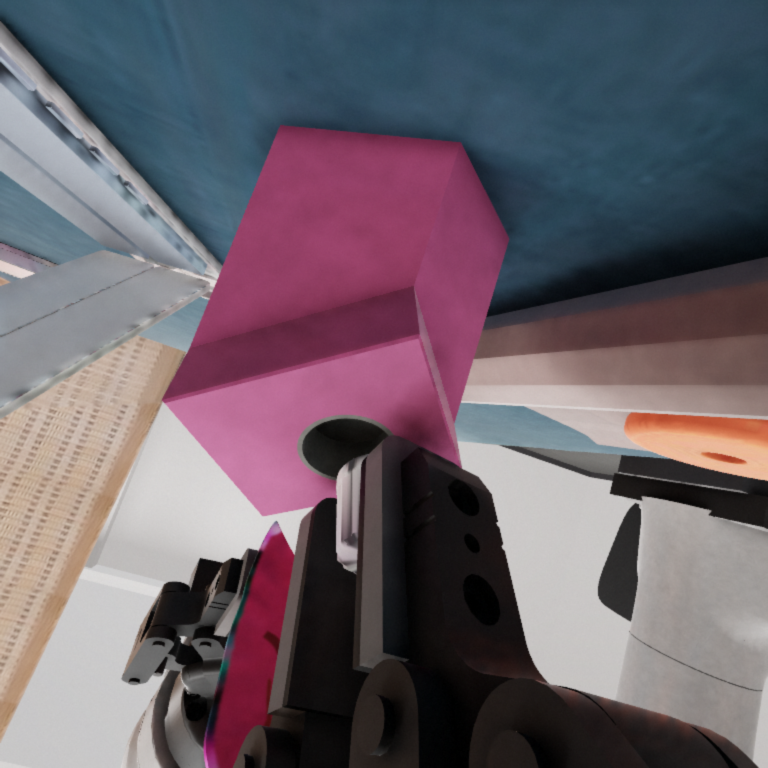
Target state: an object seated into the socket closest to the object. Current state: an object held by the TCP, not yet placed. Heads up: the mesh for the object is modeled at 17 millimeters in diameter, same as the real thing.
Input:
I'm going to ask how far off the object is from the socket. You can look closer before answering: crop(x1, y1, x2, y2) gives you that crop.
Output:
crop(270, 350, 490, 570)
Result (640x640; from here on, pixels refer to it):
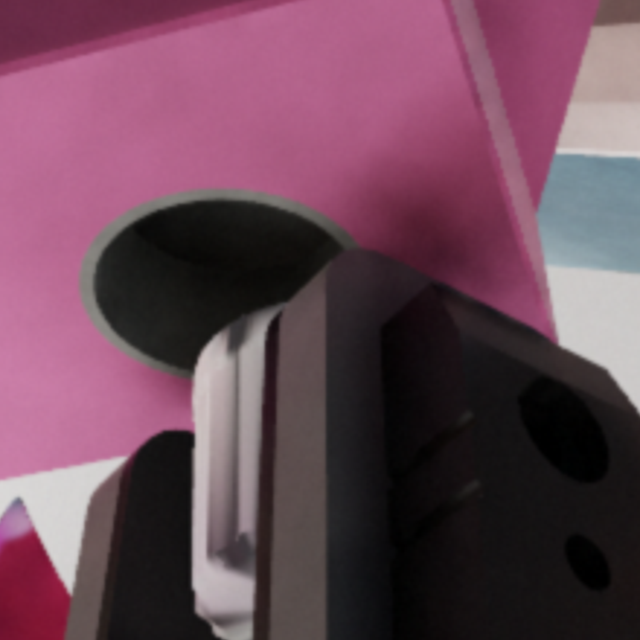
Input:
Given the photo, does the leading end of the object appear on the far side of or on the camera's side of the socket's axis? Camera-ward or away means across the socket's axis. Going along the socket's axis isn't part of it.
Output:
Far side
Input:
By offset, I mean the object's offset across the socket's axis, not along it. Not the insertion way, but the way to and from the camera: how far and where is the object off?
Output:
6 mm too far from the camera
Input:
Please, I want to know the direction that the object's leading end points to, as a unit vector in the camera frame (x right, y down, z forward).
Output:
[-0.03, -0.59, 0.81]
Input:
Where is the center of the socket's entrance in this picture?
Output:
[227, 293]
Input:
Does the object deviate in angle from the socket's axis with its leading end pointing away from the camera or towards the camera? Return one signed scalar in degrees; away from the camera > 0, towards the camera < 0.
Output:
4.6
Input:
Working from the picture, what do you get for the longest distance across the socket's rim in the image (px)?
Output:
266 px
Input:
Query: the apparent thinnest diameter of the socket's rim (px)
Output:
175 px
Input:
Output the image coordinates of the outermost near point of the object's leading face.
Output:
[315, 300]
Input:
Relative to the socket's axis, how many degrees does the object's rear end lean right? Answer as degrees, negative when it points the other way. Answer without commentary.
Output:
1.2
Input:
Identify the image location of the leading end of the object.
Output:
[310, 383]
